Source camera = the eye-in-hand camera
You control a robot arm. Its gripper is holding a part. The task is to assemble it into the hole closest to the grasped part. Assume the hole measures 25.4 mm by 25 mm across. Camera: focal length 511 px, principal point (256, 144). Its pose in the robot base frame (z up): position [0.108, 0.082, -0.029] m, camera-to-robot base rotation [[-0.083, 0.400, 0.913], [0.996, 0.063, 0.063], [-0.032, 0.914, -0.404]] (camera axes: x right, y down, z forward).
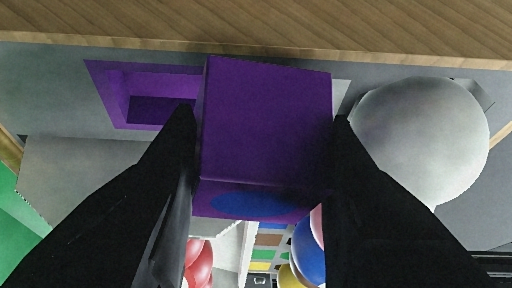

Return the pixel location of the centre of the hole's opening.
(172, 102)
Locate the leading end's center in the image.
(257, 92)
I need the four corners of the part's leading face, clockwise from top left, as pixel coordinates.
(207, 52), (333, 70), (296, 124), (193, 111)
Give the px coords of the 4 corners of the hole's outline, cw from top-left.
(104, 69), (229, 77), (226, 129), (124, 122)
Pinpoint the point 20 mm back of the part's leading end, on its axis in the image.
(254, 193)
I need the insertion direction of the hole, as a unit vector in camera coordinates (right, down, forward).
[0.03, -0.91, 0.40]
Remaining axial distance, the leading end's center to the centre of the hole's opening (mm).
7.2 mm
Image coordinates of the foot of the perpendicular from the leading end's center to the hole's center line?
(168, 130)
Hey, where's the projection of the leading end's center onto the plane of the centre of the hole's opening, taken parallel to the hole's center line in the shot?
(258, 60)
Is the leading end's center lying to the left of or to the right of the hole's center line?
Right
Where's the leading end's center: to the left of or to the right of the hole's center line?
Right
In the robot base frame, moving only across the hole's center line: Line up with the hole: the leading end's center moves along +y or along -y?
-y
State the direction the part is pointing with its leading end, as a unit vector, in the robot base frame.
[0.00, -0.01, -1.00]
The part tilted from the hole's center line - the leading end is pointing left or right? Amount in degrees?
Left, 0.3°
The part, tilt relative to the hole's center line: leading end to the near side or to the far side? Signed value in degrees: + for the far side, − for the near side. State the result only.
0.0
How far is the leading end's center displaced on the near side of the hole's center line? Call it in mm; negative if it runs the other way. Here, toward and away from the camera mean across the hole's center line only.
20.2
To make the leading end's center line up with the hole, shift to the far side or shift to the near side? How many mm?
Far side, 20.2 mm
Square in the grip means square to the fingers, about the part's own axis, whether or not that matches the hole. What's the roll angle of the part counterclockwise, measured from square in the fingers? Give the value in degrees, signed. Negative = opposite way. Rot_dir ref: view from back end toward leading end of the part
-10.2
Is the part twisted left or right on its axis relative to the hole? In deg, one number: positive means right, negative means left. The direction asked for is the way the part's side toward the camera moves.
8.4
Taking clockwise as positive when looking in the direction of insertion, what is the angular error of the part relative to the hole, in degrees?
8.4°
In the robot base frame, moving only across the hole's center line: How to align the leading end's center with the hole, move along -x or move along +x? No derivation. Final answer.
+x
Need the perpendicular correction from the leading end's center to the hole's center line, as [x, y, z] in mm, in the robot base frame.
[19.6, -18.0, 0.0]
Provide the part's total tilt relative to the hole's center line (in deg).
0.3°
